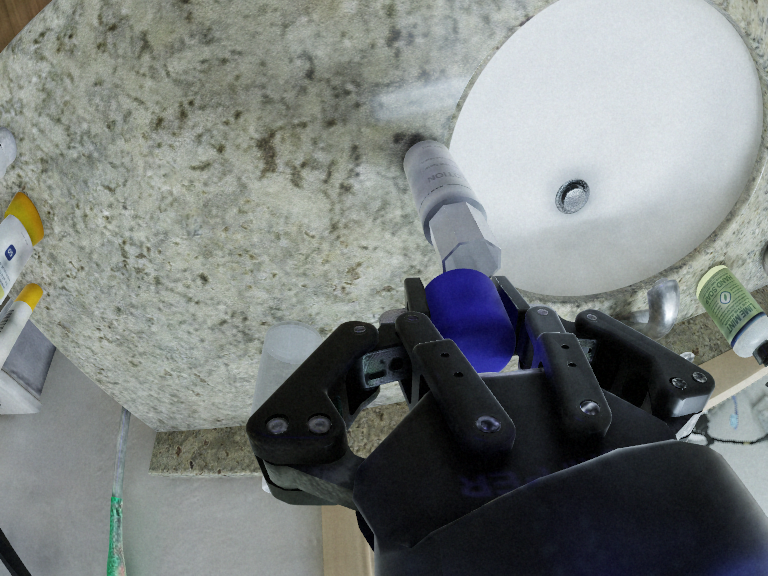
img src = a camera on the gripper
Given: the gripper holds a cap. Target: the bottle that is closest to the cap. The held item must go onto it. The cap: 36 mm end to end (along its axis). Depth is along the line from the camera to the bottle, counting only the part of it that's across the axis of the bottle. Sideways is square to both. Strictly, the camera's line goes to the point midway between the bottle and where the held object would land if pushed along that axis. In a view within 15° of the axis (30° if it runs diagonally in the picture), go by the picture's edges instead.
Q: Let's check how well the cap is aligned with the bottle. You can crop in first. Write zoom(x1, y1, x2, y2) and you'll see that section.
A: zoom(330, 180, 580, 430)
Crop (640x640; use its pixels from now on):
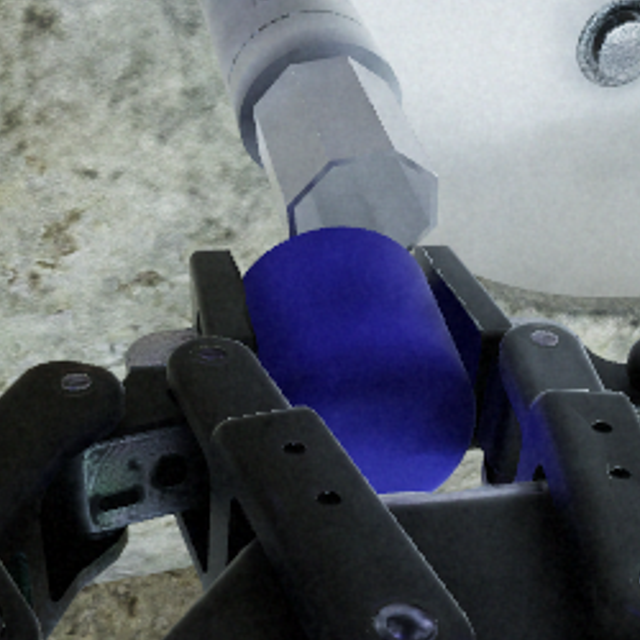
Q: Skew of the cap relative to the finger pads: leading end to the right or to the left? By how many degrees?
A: right, 1°
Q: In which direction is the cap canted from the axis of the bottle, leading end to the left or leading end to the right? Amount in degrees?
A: 0°
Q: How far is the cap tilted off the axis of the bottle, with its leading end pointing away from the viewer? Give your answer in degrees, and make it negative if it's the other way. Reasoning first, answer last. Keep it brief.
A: Leading end at (330, 315)
30 mm back along its center line: (363, 431)
If it were straight, that would be at (373, 452)
The difference has a component of 20.4 px toward the viewer
At about 3.62 px/mm, that's 20.4 / 3.62 = 5.6 mm
Its back end leans asin(5.6 / 30) = 11° that way, so its leading end points away from the viewer
Answer: 11
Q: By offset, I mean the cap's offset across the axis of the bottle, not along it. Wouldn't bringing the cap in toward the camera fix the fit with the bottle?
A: Yes
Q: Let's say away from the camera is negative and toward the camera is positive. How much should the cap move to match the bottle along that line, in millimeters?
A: +5.4 mm
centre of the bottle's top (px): (364, 217)
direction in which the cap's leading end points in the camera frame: [-0.01, -0.55, 0.84]
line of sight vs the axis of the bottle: 43°
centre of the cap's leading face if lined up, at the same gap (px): (387, 271)
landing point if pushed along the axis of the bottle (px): (311, 260)
